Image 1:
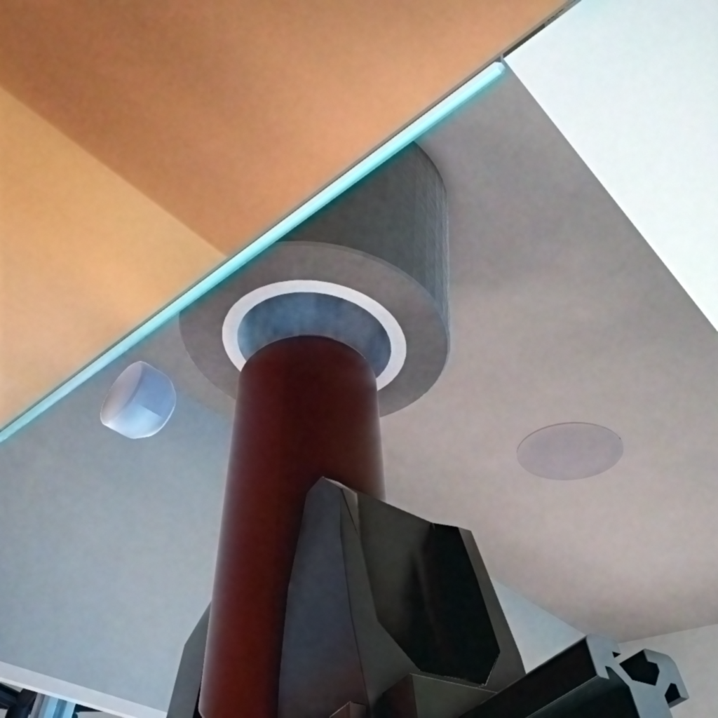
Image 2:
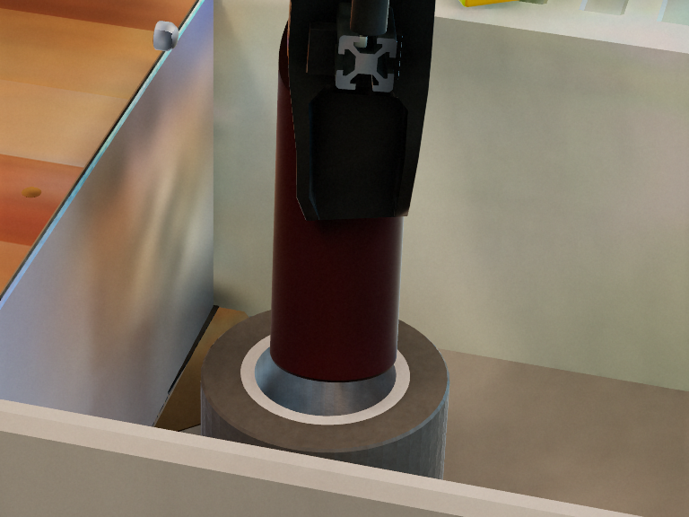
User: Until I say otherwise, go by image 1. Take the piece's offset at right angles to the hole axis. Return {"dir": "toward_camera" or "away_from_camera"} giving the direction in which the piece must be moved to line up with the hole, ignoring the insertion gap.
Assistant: {"dir": "toward_camera"}

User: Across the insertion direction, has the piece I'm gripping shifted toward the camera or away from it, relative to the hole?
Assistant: It has shifted away from the camera.

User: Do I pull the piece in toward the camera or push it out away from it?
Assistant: Pull it in toward the camera, 3.8 mm.

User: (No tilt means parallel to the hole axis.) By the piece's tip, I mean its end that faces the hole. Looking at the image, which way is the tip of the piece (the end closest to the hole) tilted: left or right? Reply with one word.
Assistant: left

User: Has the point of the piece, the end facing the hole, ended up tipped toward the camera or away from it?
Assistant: Away from it
